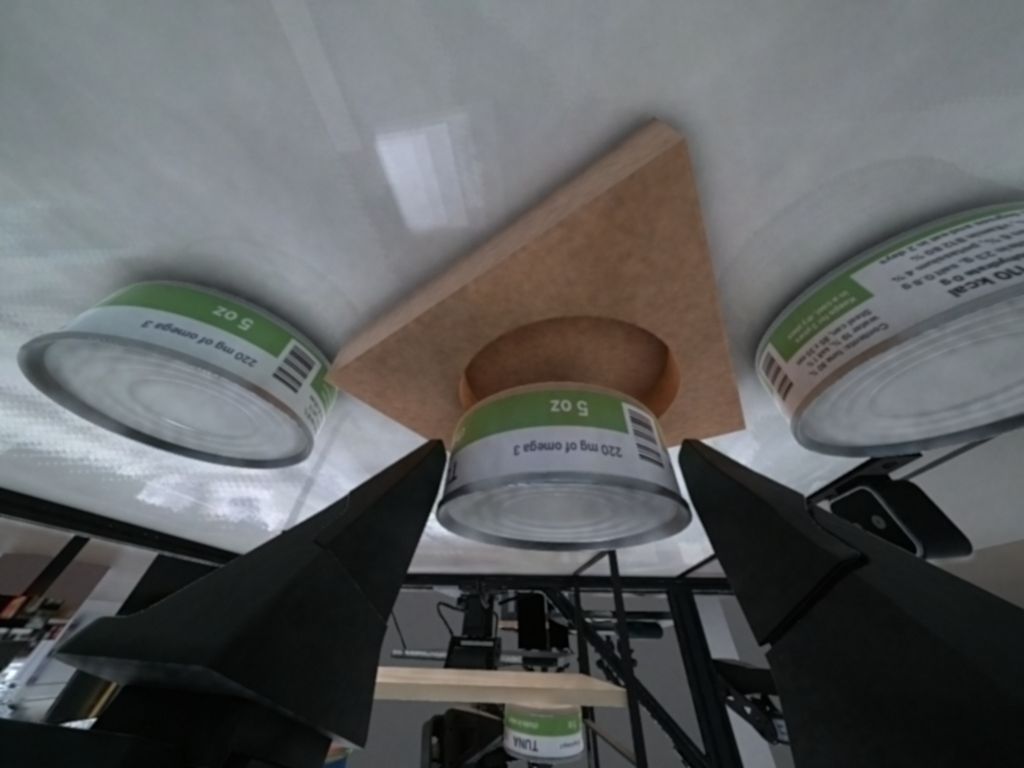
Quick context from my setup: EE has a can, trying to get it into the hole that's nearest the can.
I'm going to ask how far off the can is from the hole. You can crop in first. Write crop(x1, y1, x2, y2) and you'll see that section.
crop(420, 160, 840, 580)
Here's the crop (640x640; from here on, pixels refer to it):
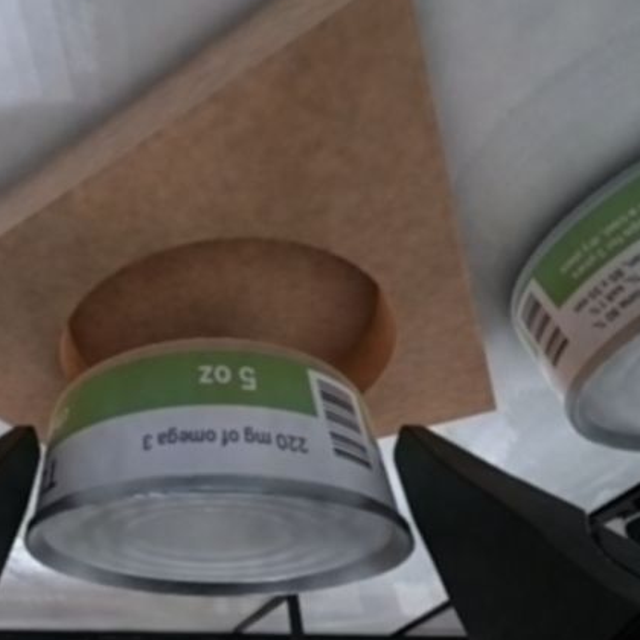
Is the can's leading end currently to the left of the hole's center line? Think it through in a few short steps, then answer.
Leading end at (203, 425), hole at (221, 368)
Gap along the axis ≈ 8.2 mm
Pushed straight in, it lands at (201, 401)
Its miss has a component of 22.5 px to the left
Scale that way ≈ 3.63 px/mm
Offset = 22.5 / 3.63 = 6.2 mm
=> Yes
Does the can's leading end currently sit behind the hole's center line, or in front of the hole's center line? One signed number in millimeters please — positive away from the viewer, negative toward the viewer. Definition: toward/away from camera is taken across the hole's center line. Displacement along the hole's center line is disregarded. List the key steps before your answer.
Leading end at (203, 425), hole at (221, 368)
Gap along the axis ≈ 8.2 mm
Pushed straight in, it lands at (201, 401)
Its miss has a component of 31.1 px away from the viewer
Scale that way ≈ 2.07 px/mm
Offset = 31.1 / 2.07 = 15.0 mm
=> 15.0
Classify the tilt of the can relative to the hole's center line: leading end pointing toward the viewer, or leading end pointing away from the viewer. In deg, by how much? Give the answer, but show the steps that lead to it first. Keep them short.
If it were straight, the can would be seen about 60° from end-on
It's seen about 62° from end-on
Its tail end leans 62 - 60 = 2° away from the viewer, so its leading end points toward the viewer
=> 2° toward
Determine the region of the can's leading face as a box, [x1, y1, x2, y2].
[58, 333, 357, 482]
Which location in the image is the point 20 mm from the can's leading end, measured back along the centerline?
(206, 496)
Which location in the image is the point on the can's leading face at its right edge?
(355, 418)
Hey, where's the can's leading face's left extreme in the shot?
(64, 432)
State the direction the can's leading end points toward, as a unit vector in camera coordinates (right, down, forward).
[0.04, -0.78, 0.63]
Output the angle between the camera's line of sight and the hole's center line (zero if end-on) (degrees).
53
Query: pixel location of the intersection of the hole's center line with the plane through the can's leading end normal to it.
(223, 394)
